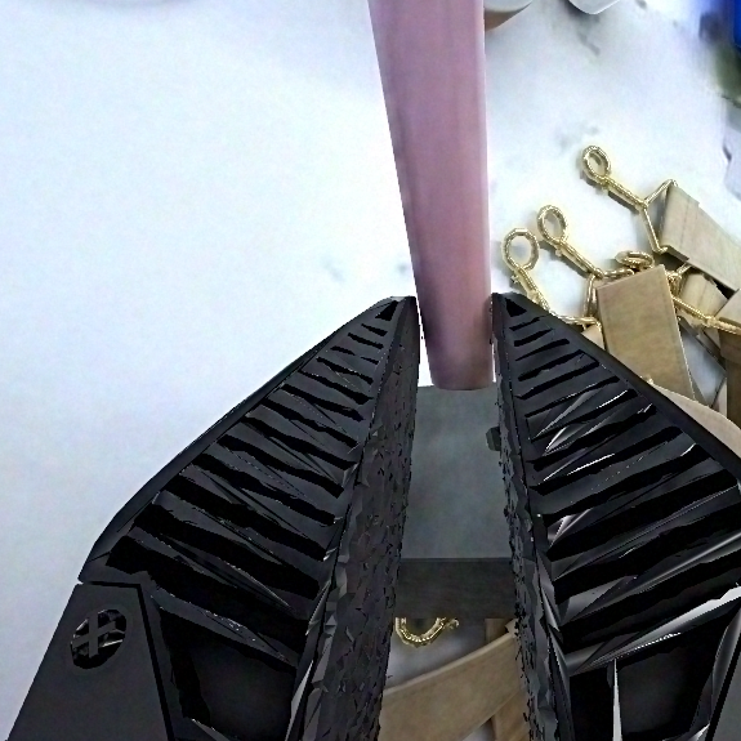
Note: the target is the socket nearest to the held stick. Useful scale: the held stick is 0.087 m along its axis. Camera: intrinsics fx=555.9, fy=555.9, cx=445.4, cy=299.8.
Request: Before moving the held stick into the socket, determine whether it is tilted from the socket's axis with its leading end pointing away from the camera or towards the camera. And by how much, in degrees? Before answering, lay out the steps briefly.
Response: If it were straight, the held stick would be seen about 34° from end-on
It's seen about 35° from end-on
Its rear end leans 35 - 34 = 1° away from the camera, so its leading end points towards the camera
So: 1° towards

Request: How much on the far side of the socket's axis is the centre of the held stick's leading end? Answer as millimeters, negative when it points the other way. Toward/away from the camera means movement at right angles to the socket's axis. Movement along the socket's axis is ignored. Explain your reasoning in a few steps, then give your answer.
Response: Leading end at [462, 382], socket at [514, 437]
Gap along the axis ≈ 21.5 mm
Pushed straight in, it lands at [476, 435]
Its miss has a component of 9.3 px away from the camera
Scale that way ≈ 4.12 px/mm
Offset = 9.3 / 4.12 = 2.3 mm
So: +2.3

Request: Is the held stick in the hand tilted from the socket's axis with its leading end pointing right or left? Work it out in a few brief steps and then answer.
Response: Leading end at [462, 382]
50 mm back along its center line: [441, 157]
If it were straight, that would be at [406, 167]
The difference has a component of 36.1 px right
At about 7.77 px/mm, that's 36.1 / 7.77 = 4.6 mm
Its rear end leans asin(4.6 / 50) = 5° that way, so its leading end points left
So: Left

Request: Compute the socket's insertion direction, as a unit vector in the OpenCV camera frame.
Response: [0.17, 0.66, 0.73]

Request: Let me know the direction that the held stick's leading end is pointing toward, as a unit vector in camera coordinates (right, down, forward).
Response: [0.08, 0.69, 0.72]

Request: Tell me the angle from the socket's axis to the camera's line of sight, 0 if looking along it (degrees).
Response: 28

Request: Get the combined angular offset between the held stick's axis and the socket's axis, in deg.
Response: 5
